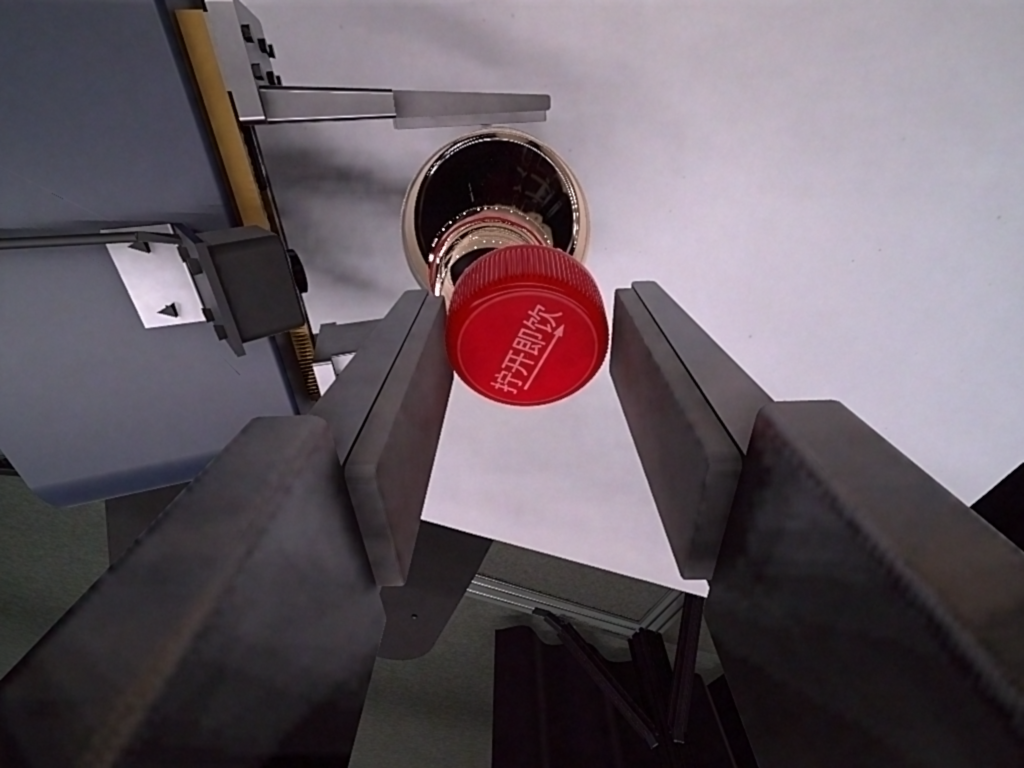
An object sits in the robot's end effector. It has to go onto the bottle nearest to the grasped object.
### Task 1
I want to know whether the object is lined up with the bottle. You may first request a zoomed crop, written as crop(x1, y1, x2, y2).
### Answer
crop(360, 200, 660, 500)
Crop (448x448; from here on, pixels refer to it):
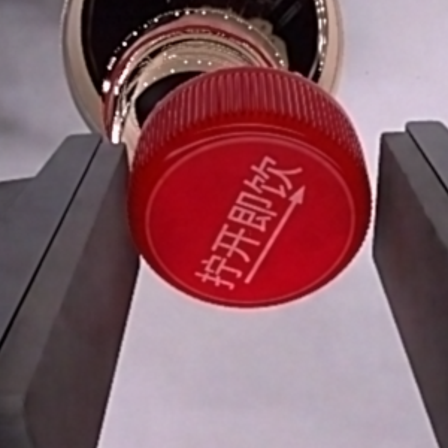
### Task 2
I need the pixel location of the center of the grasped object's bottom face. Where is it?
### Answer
[247, 170]
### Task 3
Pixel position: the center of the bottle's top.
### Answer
[194, 145]
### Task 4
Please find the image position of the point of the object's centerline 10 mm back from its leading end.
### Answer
[249, 215]
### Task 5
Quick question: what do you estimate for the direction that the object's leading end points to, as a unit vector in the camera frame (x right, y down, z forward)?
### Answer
[0.00, -0.67, 0.75]
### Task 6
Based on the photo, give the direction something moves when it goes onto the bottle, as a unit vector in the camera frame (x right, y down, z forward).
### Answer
[-0.01, -0.50, 0.87]
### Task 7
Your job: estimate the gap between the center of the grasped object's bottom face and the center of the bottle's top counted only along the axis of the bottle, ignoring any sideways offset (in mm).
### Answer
11.7 mm
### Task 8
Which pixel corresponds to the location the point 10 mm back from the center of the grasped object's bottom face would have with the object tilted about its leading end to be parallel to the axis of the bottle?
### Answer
[250, 200]
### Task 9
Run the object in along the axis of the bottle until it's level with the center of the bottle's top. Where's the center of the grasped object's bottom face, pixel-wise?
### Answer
[244, 140]
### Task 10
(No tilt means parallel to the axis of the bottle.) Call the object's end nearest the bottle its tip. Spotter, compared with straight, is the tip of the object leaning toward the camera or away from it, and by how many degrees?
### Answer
Toward the camera, 12°
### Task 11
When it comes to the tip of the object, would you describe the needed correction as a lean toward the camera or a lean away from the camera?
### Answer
Away
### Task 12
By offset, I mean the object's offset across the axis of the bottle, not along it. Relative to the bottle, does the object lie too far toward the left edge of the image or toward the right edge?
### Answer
It lies too far toward the right edge.
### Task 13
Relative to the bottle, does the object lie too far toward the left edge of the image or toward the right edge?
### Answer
It lies too far toward the right edge.
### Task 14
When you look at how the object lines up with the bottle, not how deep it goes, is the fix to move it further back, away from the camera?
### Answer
Yes
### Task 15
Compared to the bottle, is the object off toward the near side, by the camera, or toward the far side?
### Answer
Toward the near side, 0.8 mm.
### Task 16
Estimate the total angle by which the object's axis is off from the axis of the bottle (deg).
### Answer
12 deg
